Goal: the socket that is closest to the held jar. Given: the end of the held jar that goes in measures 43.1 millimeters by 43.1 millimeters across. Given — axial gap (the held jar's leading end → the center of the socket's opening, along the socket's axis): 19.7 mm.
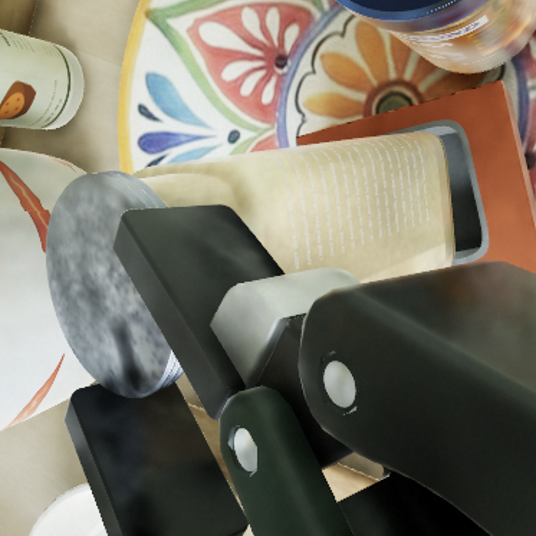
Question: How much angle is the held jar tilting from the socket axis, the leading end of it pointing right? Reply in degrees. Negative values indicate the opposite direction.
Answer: 16
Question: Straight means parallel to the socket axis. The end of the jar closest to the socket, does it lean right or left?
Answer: It leans right.
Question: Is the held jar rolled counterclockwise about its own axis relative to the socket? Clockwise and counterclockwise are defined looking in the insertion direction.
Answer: no
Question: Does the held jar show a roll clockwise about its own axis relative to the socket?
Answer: yes
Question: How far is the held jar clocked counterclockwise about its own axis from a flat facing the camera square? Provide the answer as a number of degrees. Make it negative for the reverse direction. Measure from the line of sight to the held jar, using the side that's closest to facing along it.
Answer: -13
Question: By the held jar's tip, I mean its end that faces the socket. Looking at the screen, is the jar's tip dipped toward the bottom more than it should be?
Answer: No
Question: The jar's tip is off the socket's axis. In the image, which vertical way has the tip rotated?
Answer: Up
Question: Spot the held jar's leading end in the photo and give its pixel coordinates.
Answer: [390, 203]
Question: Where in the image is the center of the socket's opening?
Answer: [406, 201]
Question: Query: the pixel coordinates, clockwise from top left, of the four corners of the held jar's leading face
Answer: [328, 142], [446, 129], [459, 273], [342, 266]
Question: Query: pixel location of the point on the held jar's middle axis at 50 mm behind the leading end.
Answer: [288, 233]
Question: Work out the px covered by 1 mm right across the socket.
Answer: 2.9
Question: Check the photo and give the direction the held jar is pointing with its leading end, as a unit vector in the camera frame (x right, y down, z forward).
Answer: [0.65, -0.14, 0.75]
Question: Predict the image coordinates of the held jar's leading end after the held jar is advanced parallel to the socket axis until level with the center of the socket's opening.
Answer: [404, 201]
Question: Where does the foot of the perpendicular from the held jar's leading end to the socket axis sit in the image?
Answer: [391, 203]
